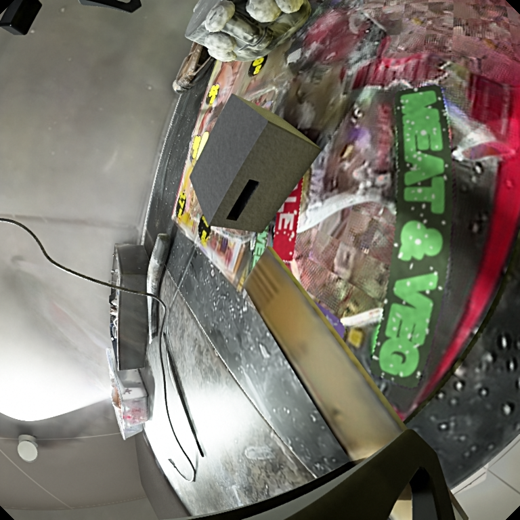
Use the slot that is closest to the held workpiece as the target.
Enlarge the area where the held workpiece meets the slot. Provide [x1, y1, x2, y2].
[90, 160, 410, 480]
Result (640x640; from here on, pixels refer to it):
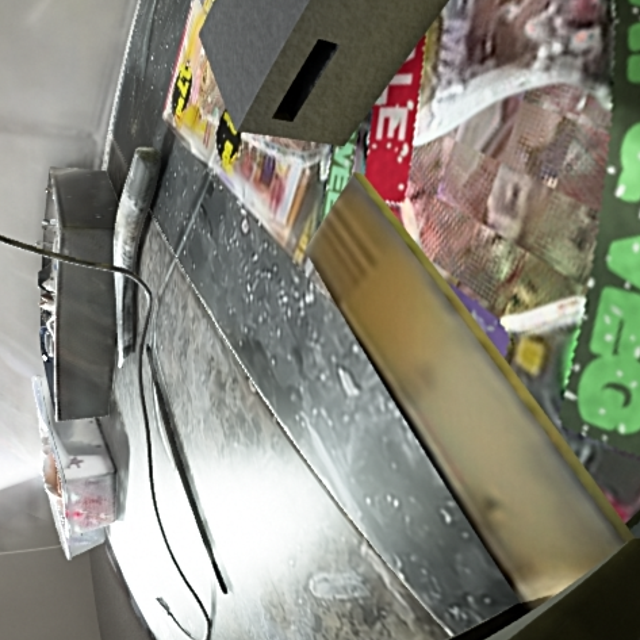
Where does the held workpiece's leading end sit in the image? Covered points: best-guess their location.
(331, 212)
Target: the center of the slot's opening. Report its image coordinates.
(304, 82)
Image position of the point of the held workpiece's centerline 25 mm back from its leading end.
(389, 297)
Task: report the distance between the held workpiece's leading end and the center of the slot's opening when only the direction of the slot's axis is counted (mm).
34 mm
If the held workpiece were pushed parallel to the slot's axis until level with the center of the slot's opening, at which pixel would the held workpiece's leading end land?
(280, 111)
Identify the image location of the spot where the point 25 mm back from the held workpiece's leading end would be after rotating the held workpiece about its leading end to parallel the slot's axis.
(381, 309)
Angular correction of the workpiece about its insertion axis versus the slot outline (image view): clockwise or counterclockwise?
counterclockwise
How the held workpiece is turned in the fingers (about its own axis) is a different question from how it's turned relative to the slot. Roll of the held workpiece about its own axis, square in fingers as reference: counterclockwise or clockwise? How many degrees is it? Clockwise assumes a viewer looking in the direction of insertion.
clockwise, 1°
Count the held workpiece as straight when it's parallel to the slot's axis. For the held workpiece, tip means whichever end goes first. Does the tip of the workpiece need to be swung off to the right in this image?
Yes.
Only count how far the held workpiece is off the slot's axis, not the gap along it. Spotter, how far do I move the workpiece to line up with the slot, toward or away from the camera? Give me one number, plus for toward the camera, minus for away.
+5 mm
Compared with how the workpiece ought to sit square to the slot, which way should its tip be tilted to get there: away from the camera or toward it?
Toward it
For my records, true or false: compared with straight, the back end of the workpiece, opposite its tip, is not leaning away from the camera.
True
